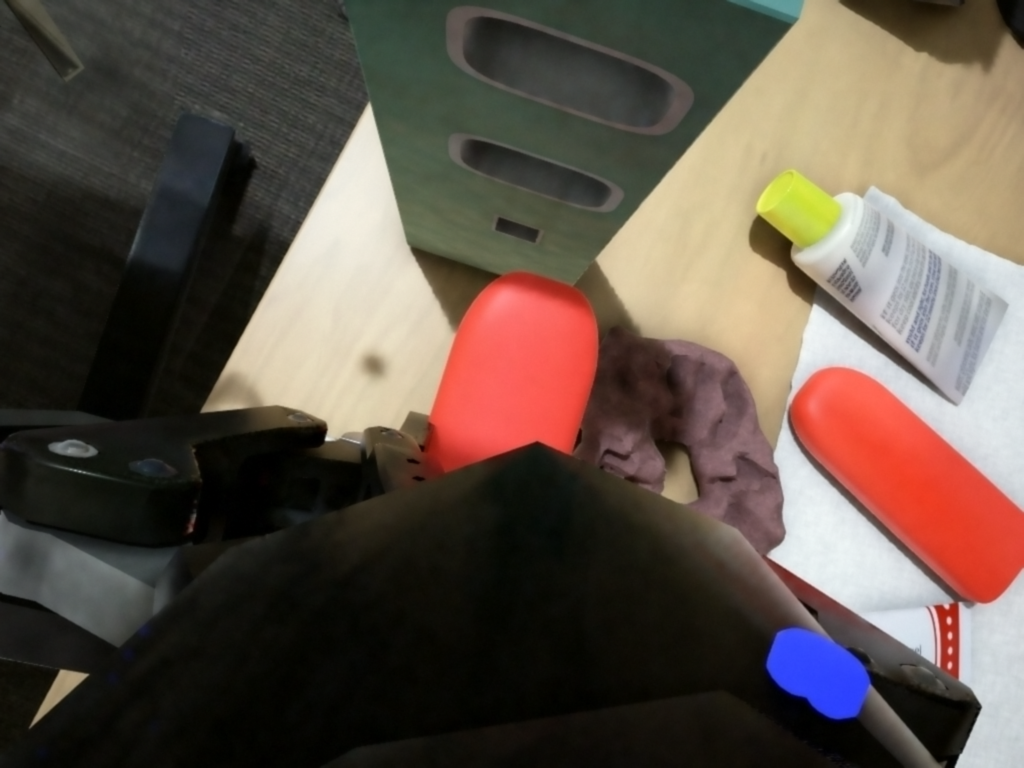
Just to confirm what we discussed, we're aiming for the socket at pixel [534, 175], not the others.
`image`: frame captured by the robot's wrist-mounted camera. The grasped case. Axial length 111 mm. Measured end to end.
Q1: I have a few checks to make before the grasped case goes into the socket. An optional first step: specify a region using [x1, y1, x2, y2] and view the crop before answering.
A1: [340, 110, 750, 520]
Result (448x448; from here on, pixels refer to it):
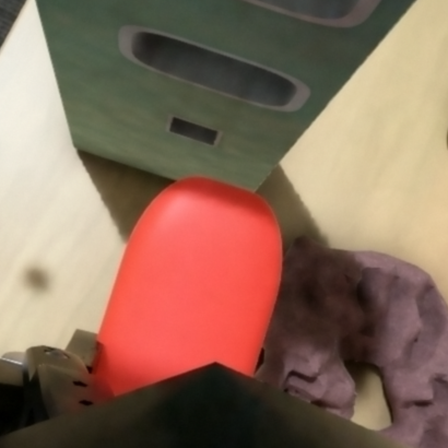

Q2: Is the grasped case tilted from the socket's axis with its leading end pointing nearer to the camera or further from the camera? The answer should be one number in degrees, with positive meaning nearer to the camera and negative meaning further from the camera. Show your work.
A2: If it were straight, the grasped case would be seen about 75° from end-on
It's seen about 88° from end-on
Its back end leans 88 - 75 = 13° further from the camera, so its leading end points nearer to the camera
Answer: 13

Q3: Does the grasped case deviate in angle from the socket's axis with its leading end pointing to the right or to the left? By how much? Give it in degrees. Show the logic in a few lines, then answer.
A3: Leading end at (227, 184)
30 mm back along its center line: (191, 301)
If it were straight, that would be at (192, 302)
The difference has a component of 0.1 px to the right
At about 4.1 px/mm, that's 0.1 / 4.1 = 0.0 mm
Its back end leans asin(0.0 / 30) = 0° that way
Answer: 0°

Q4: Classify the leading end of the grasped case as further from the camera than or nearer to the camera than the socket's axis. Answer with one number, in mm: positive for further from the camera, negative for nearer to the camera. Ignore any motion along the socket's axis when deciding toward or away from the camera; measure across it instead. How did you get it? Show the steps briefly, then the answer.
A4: Leading end at (227, 184), socket at (212, 71)
Gap along the axis ≈ 20.2 mm
Pushed straight in, it lands at (251, 107)
Its miss has a component of 22.6 px further from the camera
Scale that way ≈ 1.67 px/mm
Offset = 22.6 / 1.67 = 13.5 mm
Answer: 13.5

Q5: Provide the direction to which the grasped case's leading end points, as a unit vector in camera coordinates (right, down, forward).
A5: [0.29, -0.95, -0.14]
